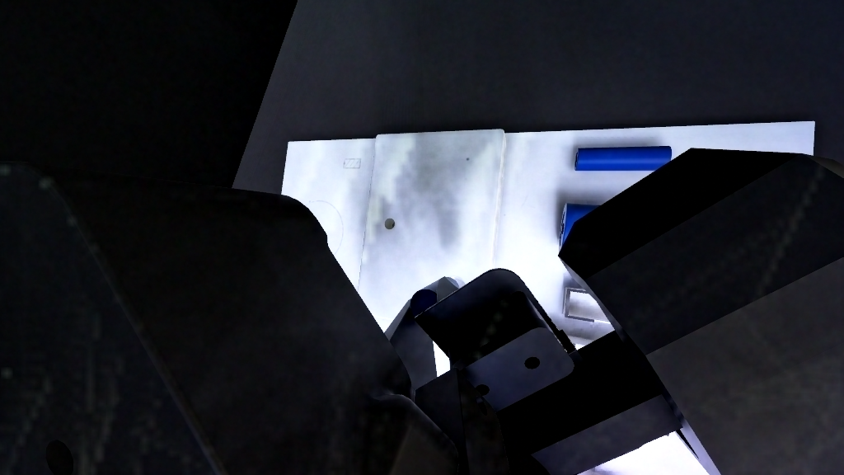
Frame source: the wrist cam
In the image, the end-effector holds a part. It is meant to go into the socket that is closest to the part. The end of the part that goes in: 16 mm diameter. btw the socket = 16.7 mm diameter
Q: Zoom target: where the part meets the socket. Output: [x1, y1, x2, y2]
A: [410, 230, 520, 340]
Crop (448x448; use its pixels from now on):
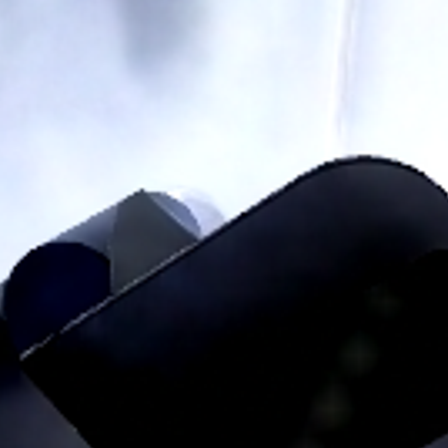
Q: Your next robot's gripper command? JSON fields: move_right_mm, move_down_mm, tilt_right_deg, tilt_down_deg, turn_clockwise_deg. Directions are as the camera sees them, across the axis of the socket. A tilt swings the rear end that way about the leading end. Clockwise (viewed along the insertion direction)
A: {"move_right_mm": -2.9, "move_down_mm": 2.1, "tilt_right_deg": -4, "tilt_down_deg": -4, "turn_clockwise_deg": 0}
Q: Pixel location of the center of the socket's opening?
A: (183, 239)
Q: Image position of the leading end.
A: (152, 242)
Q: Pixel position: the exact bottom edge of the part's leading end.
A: (153, 294)
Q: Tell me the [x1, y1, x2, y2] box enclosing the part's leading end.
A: [102, 190, 203, 294]
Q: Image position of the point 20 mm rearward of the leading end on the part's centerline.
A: (122, 265)
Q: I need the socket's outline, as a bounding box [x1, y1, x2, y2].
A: [137, 191, 228, 287]
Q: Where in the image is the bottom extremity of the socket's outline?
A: (183, 287)
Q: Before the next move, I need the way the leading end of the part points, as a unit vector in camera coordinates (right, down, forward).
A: [0.29, 0.01, 0.96]
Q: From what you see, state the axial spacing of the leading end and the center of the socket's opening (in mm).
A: 30.4
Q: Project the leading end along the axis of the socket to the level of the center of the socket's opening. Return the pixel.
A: (199, 227)
